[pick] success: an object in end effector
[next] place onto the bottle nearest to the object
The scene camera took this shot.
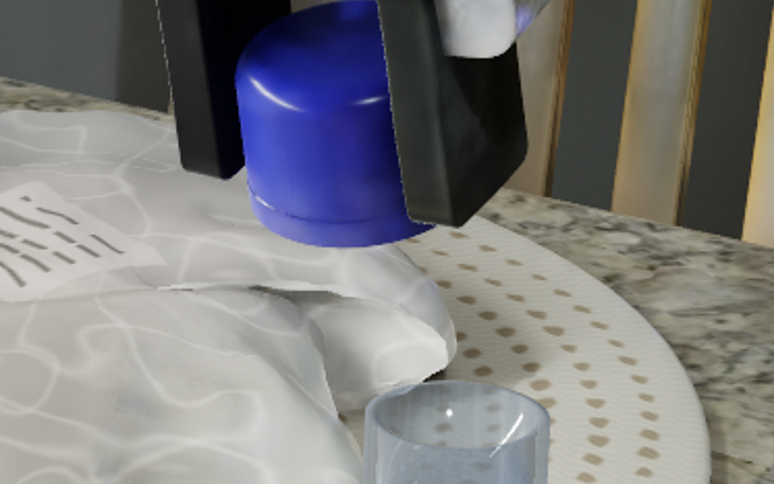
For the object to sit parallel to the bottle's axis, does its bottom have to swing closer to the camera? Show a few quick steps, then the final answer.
If it were straight, the object would be seen about 70° from end-on
It's seen about 60° from end-on
Its top leans 70 - 60 = 10° closer to the camera, so its bottom points farther from the camera
Final answer: yes

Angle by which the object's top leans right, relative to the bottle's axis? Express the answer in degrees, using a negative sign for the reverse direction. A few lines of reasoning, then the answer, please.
Bottom at (364, 189)
20 mm back along its center line: (347, 59)
If it were straight, that would be at (368, 47)
The difference has a component of 20.8 px left
At about 7.6 px/mm, that's 20.8 / 7.6 = 2.7 mm
Its top leans asin(2.7 / 20) = 8° that way, so its bottom points right
Final answer: -8

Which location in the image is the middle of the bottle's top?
(457, 416)

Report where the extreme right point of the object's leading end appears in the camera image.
(477, 180)

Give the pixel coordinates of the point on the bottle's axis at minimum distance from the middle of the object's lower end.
(467, 193)

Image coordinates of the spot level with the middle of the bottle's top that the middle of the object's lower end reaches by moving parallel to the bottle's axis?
(356, 412)
